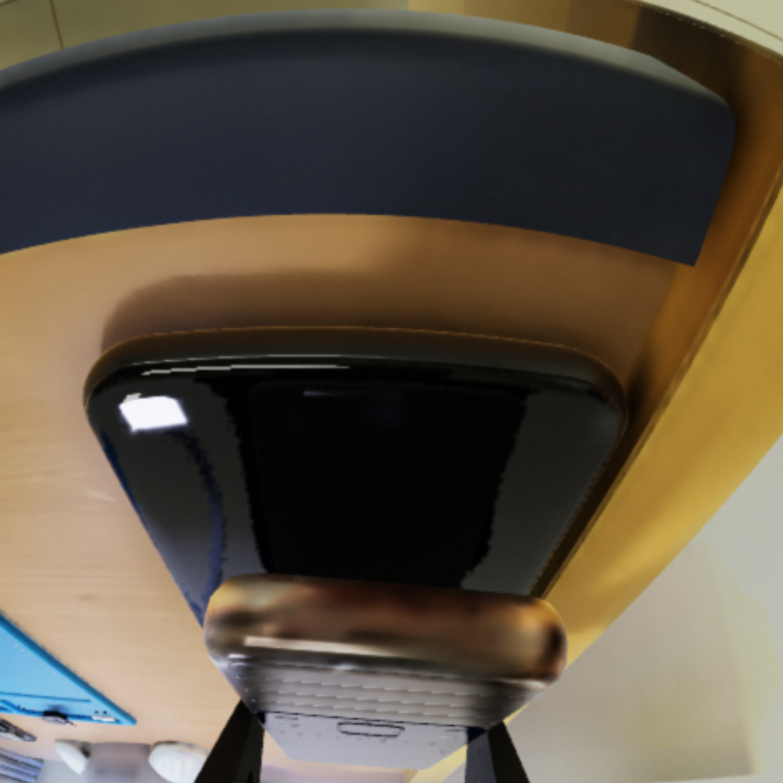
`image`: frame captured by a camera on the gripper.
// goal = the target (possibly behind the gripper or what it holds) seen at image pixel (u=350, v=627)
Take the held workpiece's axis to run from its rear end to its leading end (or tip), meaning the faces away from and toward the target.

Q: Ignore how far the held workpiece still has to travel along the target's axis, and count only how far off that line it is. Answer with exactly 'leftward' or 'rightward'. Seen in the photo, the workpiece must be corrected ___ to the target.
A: leftward

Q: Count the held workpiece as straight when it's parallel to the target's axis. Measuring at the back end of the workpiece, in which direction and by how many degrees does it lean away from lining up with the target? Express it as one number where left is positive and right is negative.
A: +2°

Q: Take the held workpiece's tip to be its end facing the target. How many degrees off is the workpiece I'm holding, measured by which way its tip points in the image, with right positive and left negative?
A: 2°

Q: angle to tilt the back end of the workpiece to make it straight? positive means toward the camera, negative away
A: +3°

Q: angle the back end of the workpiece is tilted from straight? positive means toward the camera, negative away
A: -3°

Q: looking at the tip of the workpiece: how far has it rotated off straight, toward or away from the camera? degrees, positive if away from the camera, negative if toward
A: -3°
